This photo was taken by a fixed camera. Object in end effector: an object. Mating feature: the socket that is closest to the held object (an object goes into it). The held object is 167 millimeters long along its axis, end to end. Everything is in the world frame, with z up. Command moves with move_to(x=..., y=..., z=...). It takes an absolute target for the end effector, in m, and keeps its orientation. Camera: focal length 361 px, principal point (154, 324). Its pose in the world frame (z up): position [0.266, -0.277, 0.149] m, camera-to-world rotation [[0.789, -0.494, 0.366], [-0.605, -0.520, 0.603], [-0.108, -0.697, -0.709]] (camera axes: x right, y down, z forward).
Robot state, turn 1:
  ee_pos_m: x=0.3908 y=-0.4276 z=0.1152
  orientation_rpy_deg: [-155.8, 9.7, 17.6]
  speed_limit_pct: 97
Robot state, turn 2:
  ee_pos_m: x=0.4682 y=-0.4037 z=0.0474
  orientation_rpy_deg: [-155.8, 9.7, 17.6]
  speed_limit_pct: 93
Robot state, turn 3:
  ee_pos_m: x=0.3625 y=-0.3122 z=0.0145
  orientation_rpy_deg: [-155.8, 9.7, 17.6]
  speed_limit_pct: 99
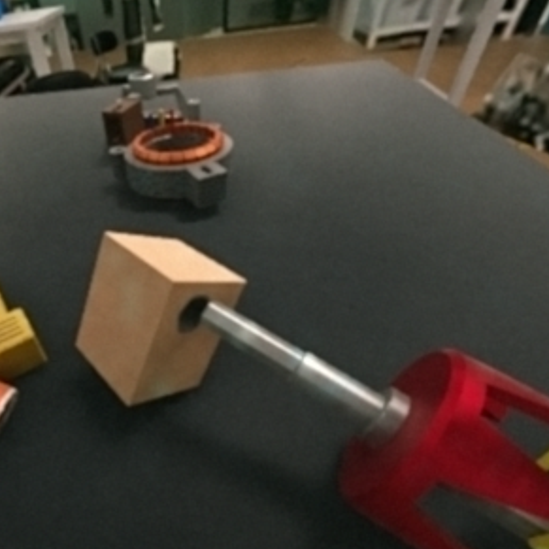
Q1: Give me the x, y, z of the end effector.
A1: x=0.3625 y=-0.3122 z=0.0145
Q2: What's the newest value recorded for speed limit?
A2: 99%
